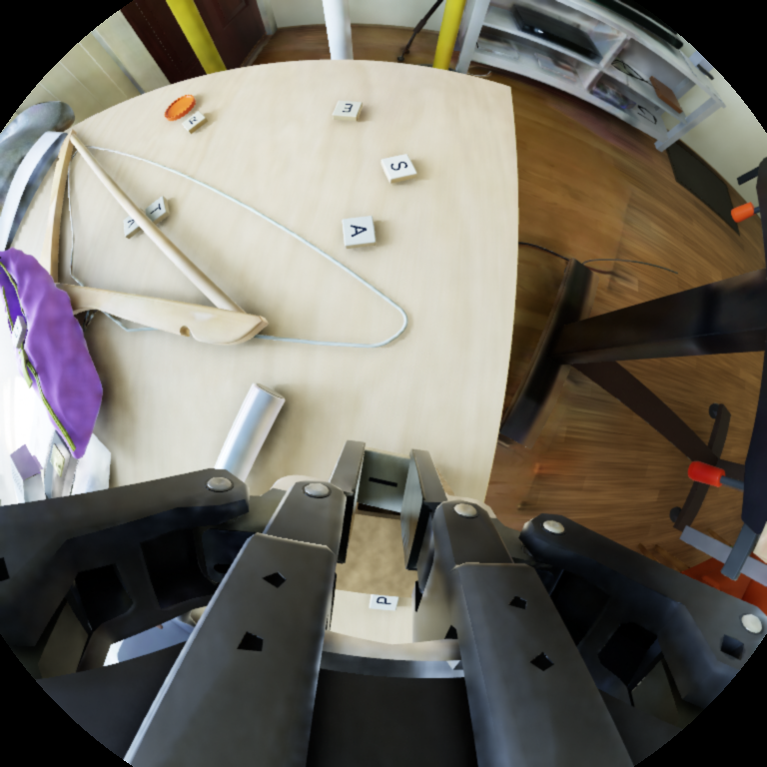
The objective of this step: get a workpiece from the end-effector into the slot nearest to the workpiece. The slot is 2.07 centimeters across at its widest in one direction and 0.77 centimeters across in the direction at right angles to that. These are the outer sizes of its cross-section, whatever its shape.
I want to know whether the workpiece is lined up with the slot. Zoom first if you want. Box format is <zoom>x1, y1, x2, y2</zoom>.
<zoom>320, 400, 440, 520</zoom>
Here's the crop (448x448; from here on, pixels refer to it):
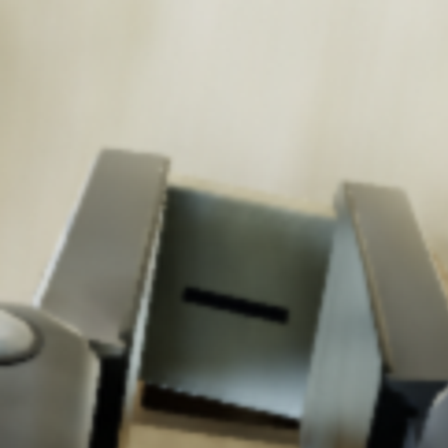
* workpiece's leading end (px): [226, 391]
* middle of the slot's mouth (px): [249, 407]
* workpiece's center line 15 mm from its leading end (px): [252, 238]
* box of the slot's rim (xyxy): [139, 376, 360, 437]
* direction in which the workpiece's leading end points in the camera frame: [-0.16, 0.99, 0.00]
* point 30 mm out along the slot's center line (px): [303, 102]
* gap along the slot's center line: 2 mm
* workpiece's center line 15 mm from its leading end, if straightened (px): [252, 239]
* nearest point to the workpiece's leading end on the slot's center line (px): [253, 384]
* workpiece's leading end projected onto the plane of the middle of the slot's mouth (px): [222, 415]
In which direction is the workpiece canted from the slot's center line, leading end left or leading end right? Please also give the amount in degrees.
0°
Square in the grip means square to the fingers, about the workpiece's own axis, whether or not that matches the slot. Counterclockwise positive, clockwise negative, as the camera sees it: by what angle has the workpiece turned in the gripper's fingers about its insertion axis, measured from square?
-14°
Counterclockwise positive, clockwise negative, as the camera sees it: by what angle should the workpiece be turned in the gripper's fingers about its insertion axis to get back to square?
14°
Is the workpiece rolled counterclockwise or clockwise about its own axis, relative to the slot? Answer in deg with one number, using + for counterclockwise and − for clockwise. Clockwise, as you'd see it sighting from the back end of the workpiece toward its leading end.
-15
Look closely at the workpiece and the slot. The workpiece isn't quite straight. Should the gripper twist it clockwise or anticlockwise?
anticlockwise
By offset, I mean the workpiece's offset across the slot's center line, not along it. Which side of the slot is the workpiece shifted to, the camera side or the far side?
The camera side, 3 mm.
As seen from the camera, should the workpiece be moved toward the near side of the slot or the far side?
far
